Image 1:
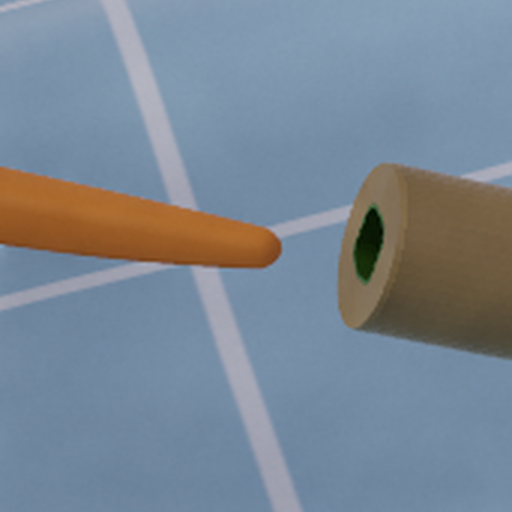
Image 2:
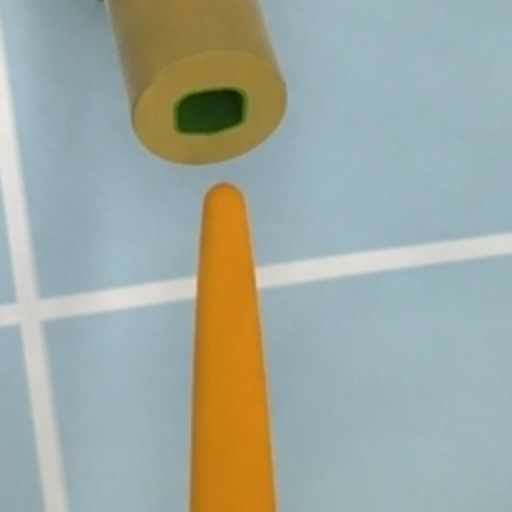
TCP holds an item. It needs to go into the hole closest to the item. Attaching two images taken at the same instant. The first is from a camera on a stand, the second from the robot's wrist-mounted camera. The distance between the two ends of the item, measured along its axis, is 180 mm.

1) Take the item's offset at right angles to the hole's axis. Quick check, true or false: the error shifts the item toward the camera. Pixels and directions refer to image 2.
False
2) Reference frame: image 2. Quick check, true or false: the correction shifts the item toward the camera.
True
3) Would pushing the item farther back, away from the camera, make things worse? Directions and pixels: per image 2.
Yes
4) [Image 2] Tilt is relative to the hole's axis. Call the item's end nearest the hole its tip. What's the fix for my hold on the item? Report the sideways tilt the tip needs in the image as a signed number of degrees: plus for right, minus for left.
-11°
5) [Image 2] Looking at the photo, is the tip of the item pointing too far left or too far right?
It's pointing too far right.
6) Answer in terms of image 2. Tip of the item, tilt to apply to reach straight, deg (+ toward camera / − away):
-4°
